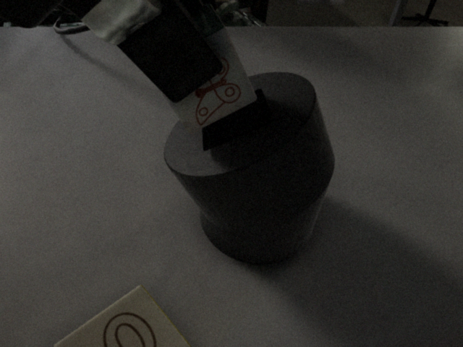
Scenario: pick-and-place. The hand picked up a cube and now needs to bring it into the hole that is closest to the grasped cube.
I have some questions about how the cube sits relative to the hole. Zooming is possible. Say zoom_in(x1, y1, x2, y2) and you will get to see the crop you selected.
zoom_in(130, 20, 290, 180)
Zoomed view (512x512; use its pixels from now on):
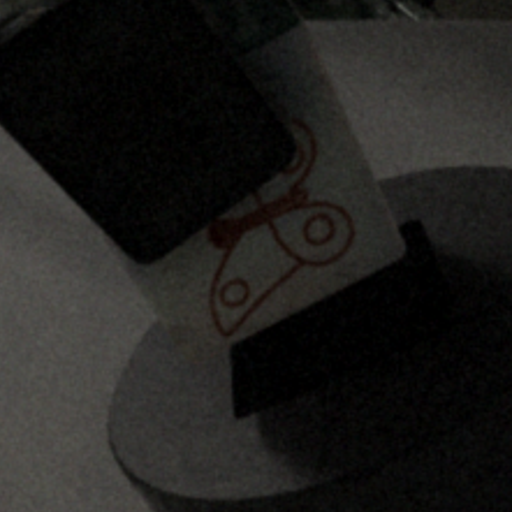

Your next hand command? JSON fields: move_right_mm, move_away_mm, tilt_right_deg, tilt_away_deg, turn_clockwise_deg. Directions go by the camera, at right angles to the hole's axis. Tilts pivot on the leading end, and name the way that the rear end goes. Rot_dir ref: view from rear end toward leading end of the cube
{"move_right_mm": 3.1, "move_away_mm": -0.4, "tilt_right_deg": 1, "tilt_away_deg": 6, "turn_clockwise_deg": 5}

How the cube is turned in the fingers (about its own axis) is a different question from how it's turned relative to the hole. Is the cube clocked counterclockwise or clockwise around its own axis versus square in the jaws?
counterclockwise

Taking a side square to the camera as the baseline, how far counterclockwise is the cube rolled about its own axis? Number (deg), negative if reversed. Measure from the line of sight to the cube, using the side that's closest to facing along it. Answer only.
-4
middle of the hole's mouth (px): (332, 312)
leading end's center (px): (276, 254)
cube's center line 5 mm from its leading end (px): (259, 223)
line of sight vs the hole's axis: 61 deg
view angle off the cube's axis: 60 deg
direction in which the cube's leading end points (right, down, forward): [0.40, 0.62, 0.68]
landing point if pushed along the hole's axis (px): (311, 322)
